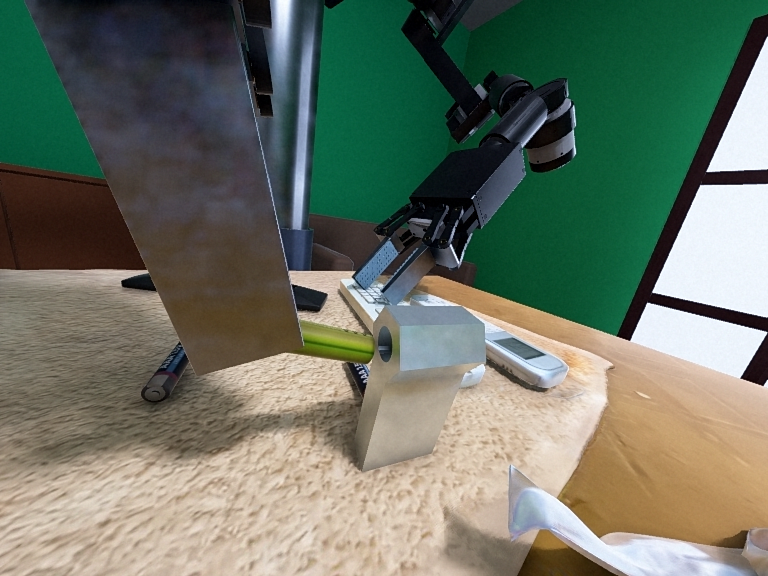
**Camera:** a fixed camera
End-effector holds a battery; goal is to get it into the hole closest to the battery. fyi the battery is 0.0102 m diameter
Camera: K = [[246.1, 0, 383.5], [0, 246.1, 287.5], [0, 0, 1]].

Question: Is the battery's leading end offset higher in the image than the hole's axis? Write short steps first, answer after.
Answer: Leading end at (368, 349), hole at (384, 343)
Gap along the axis ≈ 2.5 mm
Pushed straight in, it lands at (375, 349)
Its miss has a component of 4.7 px down in the image
Scale that way ≈ 3.04 px/mm
Offset = 4.7 / 3.04 = 1.5 mm
Answer: no
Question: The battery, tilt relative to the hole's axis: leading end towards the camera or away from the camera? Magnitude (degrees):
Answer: away, 8°
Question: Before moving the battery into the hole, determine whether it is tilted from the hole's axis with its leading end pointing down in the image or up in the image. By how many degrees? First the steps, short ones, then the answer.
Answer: Leading end at (368, 349)
20 mm back along its center line: (312, 339)
If it were straight, that would be at (309, 353)
The difference has a component of 13.8 px up in the image
At about 3.27 px/mm, that's 13.8 / 3.27 = 4.2 mm
Its rear end leans asin(4.2 / 20) = 12° that way, so its leading end points down in the image
Answer: down, 12°
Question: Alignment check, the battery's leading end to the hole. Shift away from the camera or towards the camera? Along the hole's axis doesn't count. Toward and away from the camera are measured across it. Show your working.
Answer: Leading end at (368, 349), hole at (384, 343)
Gap along the axis ≈ 2.5 mm
Pushed straight in, it lands at (375, 349)
Its miss has a component of 9.3 px away from the camera
Scale that way ≈ 1.13 px/mm
Offset = 9.3 / 1.13 = 8.2 mm
Answer: towards
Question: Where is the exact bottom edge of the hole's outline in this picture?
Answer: (385, 362)
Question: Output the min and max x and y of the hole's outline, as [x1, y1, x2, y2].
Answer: [378, 326, 392, 362]
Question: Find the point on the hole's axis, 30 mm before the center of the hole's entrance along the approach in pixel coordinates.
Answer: (285, 349)
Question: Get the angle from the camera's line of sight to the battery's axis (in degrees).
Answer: 62°
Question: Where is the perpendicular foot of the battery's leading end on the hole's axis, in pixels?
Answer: (377, 344)
